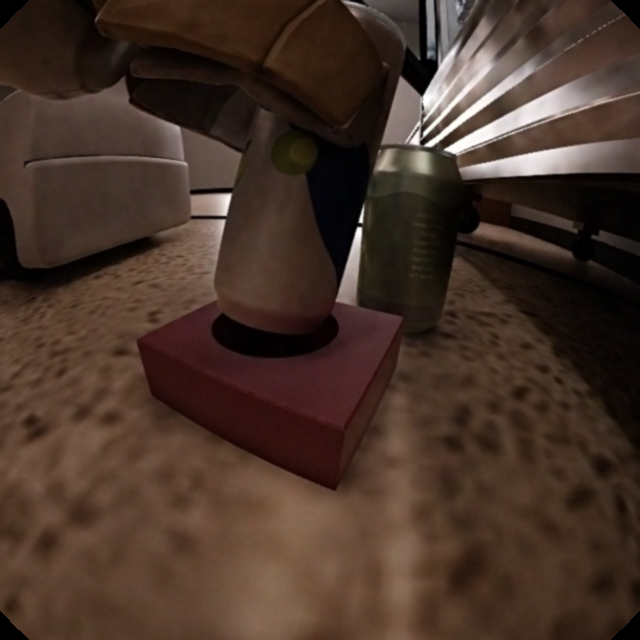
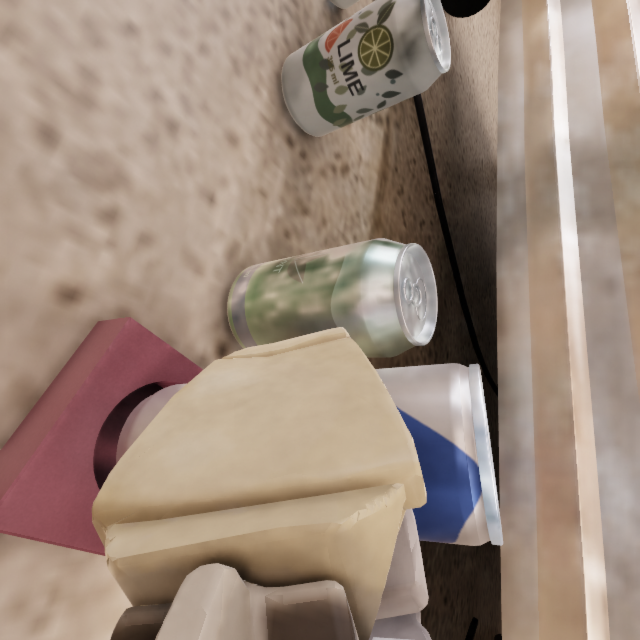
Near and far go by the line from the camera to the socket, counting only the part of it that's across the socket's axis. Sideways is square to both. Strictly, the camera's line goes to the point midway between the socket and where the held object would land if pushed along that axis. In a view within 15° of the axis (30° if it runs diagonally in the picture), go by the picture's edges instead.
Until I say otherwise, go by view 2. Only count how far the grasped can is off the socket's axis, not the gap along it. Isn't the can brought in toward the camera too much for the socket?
Yes
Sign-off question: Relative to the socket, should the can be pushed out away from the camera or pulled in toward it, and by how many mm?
Out away from the camera, 2.4 mm
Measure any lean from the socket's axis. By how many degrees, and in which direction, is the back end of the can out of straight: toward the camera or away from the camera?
10°, away from the camera
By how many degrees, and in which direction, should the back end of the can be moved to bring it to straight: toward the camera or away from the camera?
10°, toward the camera
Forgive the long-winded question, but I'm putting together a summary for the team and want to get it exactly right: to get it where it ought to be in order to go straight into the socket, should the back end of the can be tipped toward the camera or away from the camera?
Toward
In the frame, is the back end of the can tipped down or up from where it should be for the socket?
up
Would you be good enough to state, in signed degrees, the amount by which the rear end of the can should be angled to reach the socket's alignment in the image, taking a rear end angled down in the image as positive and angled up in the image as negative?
+9°
